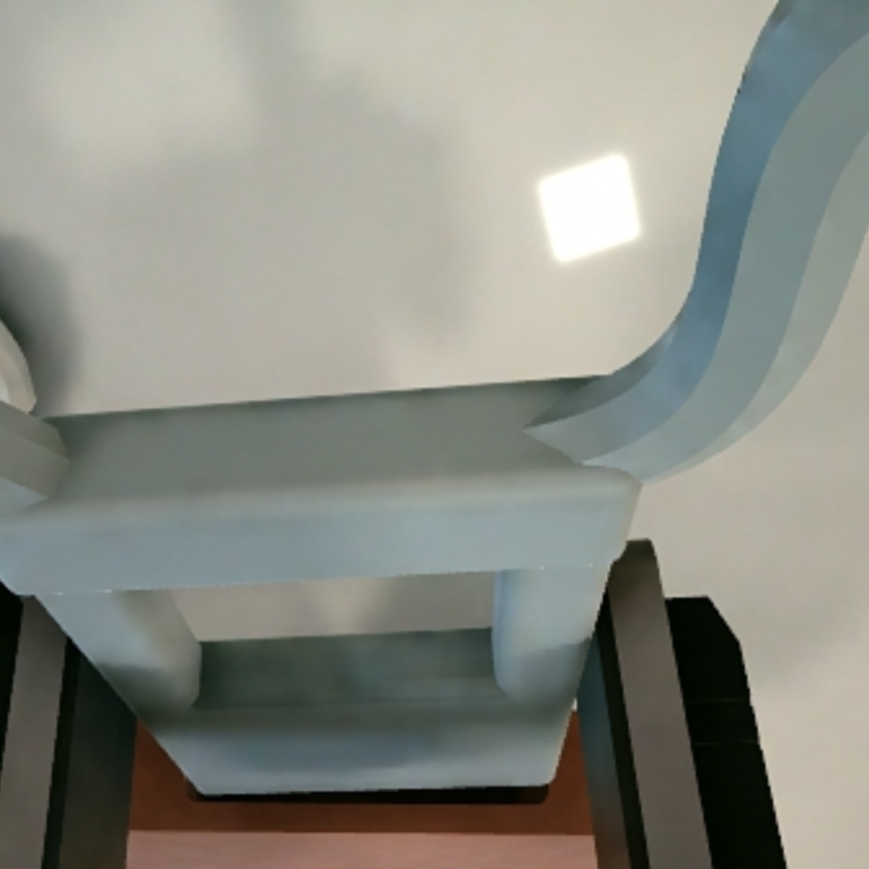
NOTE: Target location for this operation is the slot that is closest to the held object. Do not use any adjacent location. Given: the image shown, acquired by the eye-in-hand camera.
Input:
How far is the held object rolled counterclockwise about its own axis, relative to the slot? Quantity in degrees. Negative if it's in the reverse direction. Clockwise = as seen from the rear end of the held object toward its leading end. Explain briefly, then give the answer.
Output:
Across its leading end, its midline runs from (199, 770) to (552, 758)
Matched to the slot, that would run from (199, 770) to (552, 758)
So it's rolled about 0°
Answer: 0

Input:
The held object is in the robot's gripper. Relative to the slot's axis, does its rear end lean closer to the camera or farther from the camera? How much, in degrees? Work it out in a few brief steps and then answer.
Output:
If it were straight, the held object would be seen about 22° from end-on
It's seen about 15° from end-on
Its rear end leans 22 - 15 = 7° closer to the camera, so its leading end points farther from the camera
Answer: Closer, 7°

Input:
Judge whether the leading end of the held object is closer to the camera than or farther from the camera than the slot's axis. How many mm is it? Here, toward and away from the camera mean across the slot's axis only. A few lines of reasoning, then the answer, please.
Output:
Leading end at (372, 764), slot at (365, 767)
Gap along the axis ≈ 5.6 mm
Pushed straight in, it lands at (369, 779)
Its miss has a component of 10.3 px closer to the camera
Scale that way ≈ 6.53 px/mm
Offset = 10.3 / 6.53 = 1.6 mm
Answer: Closer, 1.6 mm

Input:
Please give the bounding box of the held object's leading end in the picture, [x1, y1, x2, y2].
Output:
[197, 731, 555, 797]

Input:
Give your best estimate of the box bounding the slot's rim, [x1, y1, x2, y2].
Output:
[182, 731, 550, 805]

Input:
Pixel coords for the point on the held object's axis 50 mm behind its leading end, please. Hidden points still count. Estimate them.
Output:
(337, 636)

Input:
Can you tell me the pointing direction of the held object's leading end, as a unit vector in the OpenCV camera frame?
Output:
[0.14, 0.45, 0.88]

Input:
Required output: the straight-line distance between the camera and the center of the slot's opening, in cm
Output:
17.1 cm
